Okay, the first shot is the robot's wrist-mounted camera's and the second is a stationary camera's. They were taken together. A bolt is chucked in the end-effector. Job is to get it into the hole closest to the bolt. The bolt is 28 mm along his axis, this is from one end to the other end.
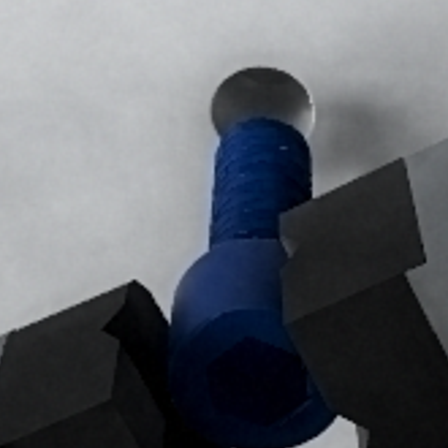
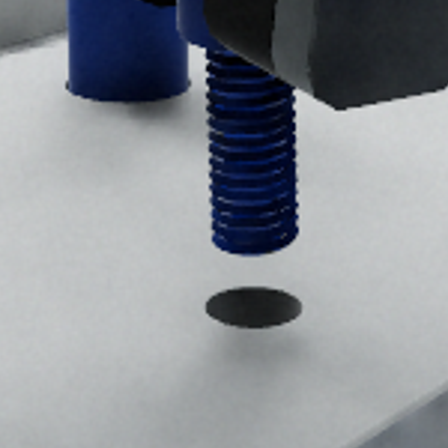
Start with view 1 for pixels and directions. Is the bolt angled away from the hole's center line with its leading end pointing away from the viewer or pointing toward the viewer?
toward
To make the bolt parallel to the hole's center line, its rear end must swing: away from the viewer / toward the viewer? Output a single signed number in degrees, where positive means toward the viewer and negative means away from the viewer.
+2
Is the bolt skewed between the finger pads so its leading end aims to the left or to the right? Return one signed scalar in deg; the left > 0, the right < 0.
-5
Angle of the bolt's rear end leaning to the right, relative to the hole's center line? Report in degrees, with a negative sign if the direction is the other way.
+3
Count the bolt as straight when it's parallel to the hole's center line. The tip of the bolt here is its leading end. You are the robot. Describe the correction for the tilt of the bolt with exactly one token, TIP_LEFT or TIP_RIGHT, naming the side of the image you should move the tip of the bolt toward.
TIP_RIGHT
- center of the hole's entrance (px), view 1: [262, 113]
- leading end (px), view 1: [263, 154]
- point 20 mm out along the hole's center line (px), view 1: [245, 240]
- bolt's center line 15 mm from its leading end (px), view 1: [260, 263]
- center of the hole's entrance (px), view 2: [253, 306]
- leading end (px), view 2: [255, 238]
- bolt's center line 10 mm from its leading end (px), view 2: [252, 138]
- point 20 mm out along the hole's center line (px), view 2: [254, 103]
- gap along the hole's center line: 7.0 mm
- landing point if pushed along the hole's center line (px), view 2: [254, 308]
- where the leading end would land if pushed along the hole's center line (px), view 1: [268, 114]
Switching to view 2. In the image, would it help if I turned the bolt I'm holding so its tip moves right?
No
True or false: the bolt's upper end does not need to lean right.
false
